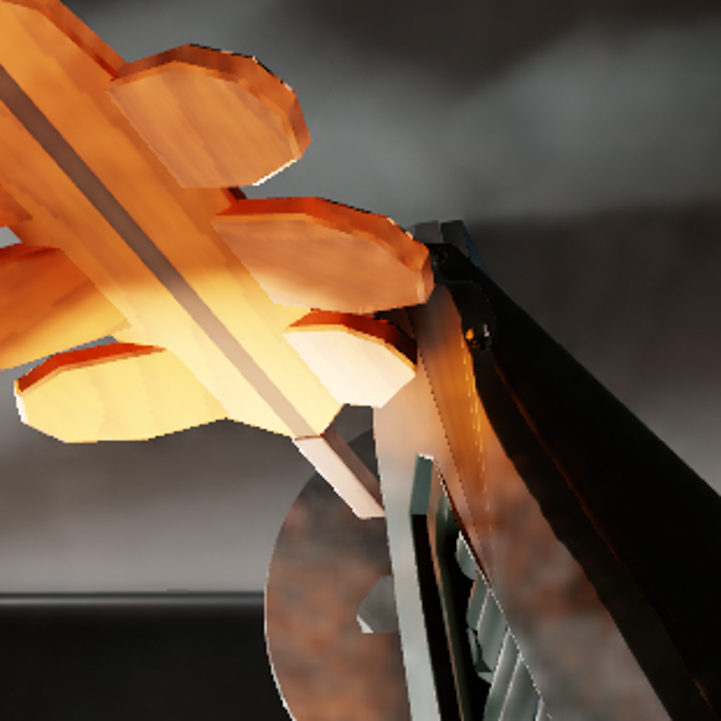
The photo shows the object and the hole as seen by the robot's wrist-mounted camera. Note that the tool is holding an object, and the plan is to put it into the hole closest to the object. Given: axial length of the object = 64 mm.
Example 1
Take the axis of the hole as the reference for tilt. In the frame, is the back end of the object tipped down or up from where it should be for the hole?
up
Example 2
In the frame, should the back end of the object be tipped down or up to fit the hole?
down
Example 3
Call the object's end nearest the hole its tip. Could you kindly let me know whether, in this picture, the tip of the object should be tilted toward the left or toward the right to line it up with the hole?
The tip should be tilted toward the left.
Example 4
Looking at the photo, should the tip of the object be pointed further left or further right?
It should be pointed further left.
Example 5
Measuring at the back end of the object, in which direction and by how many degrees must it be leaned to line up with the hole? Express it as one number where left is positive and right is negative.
-4°
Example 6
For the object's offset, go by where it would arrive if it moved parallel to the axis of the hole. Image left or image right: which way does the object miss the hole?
Image left
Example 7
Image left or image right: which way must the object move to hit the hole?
Image right
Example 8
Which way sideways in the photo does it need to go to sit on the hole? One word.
right
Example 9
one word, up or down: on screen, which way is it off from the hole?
up
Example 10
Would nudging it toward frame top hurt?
Yes
